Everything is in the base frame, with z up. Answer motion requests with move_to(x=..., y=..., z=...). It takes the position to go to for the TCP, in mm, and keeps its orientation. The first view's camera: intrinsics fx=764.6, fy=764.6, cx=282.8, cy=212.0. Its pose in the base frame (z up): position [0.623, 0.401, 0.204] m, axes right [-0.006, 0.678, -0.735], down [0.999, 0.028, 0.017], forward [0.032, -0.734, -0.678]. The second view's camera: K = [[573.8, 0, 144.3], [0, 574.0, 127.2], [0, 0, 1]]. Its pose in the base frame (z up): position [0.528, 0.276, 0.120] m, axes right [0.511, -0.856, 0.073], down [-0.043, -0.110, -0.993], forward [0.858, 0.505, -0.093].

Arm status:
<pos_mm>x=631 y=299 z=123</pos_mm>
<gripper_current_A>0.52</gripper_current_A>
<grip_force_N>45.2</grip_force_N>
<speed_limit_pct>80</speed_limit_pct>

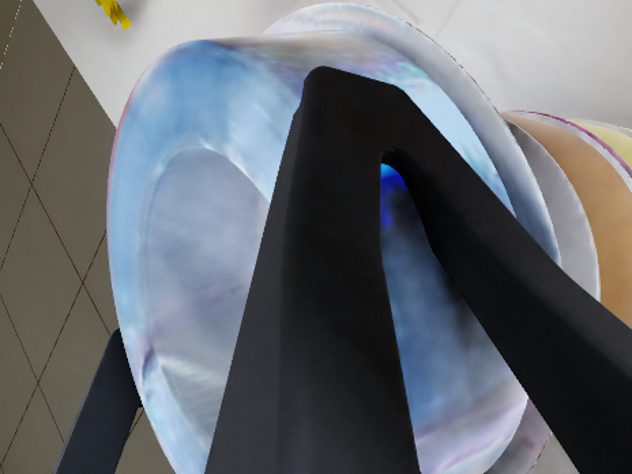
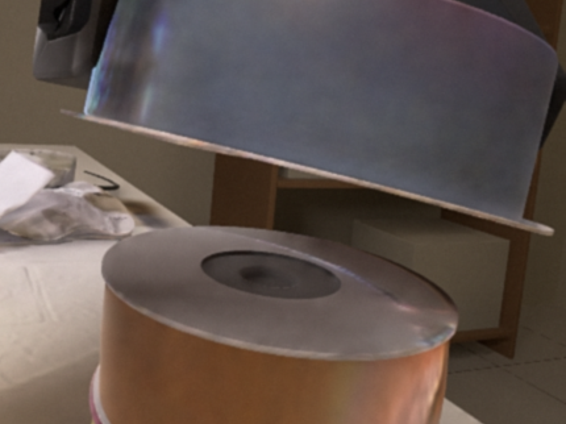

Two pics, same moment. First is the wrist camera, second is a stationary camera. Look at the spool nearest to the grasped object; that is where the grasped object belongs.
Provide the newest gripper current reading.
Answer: 0.52 A
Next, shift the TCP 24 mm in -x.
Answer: move_to(x=607, y=299, z=123)
